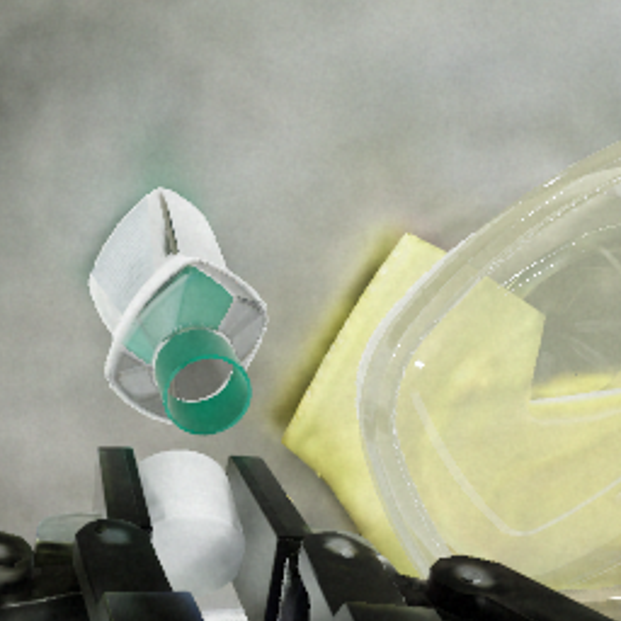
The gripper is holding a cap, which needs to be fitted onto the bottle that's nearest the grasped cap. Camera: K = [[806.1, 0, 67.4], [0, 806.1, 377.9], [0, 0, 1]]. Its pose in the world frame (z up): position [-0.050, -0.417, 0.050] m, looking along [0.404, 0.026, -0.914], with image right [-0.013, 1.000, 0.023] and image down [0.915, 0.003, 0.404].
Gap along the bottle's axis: 22.2 mm
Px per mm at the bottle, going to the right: 4.5
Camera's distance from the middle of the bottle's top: 18.5 cm

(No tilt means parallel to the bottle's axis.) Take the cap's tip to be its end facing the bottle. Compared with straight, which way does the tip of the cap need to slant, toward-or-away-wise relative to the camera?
Away from the camera

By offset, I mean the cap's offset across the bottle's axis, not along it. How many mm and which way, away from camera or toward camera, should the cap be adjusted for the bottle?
7.5 mm toward the camera.

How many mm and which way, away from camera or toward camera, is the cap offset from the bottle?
7.5 mm away from the camera.
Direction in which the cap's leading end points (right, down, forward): [-0.03, -0.55, 0.83]

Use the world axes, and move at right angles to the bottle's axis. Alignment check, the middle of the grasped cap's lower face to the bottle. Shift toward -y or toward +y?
+y

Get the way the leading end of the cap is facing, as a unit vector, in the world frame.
[-0.17, -0.01, -0.99]
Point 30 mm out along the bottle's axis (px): (235, 462)
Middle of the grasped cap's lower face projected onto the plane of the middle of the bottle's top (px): (160, 442)
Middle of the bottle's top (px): (207, 396)

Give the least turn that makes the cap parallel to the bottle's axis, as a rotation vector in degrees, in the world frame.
[0, -10, 0]
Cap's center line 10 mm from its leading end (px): (180, 527)
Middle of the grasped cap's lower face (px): (173, 493)
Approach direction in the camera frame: [-0.02, -0.40, 0.91]
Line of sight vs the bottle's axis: 27°
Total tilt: 10°
